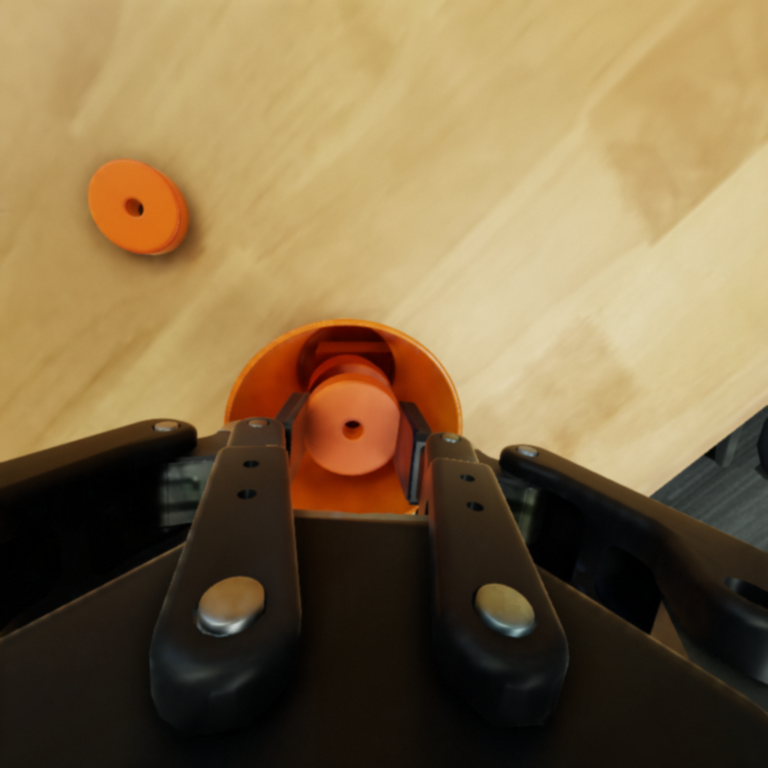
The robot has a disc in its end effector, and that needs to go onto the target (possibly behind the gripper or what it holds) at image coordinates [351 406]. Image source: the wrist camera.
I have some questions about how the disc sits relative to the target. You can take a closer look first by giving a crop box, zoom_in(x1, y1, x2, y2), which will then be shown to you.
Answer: zoom_in(270, 330, 430, 490)
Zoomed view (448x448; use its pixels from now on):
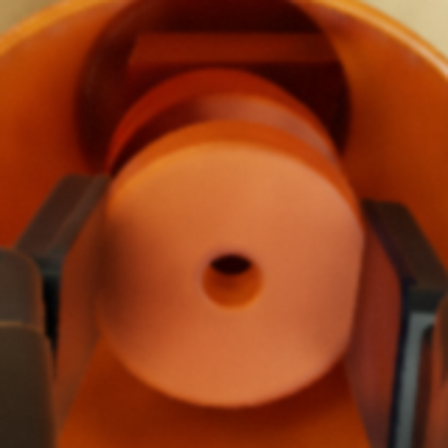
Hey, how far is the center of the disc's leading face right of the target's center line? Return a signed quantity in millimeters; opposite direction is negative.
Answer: 0
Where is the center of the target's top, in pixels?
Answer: (227, 213)
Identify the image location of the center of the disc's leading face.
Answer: (231, 249)
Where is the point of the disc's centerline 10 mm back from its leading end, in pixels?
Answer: (231, 281)
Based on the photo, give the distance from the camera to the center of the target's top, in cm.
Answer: 14.5 cm
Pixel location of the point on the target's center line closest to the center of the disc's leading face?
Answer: (229, 248)
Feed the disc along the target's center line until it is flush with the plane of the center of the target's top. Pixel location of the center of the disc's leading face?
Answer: (229, 214)
